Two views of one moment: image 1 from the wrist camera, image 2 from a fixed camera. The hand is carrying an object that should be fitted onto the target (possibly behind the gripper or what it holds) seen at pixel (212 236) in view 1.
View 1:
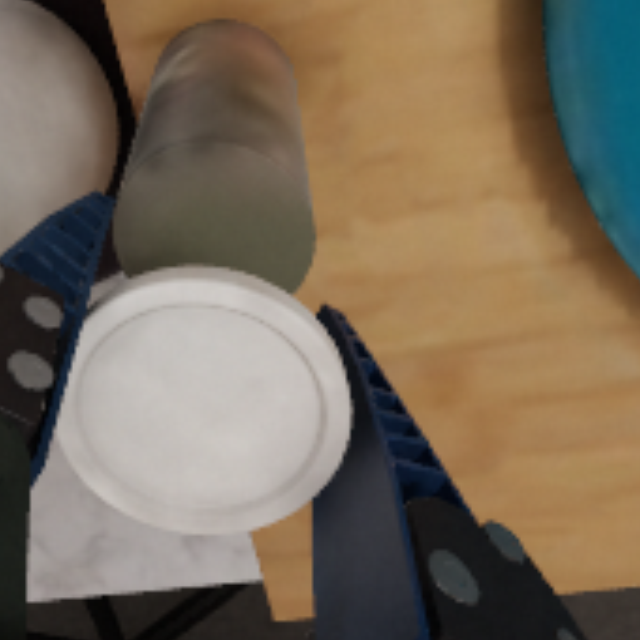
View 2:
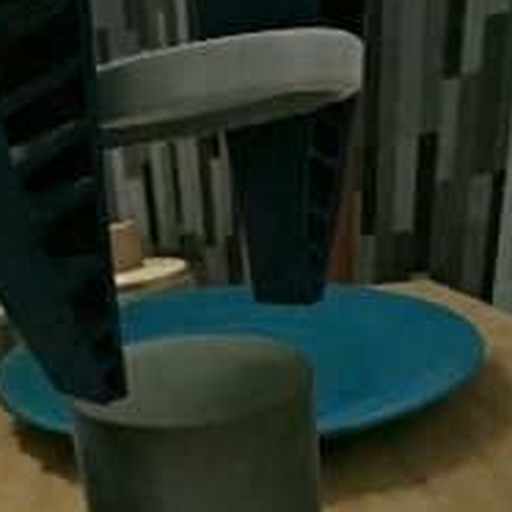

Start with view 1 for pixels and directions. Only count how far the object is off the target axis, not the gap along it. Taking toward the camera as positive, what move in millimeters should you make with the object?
3.6 mm
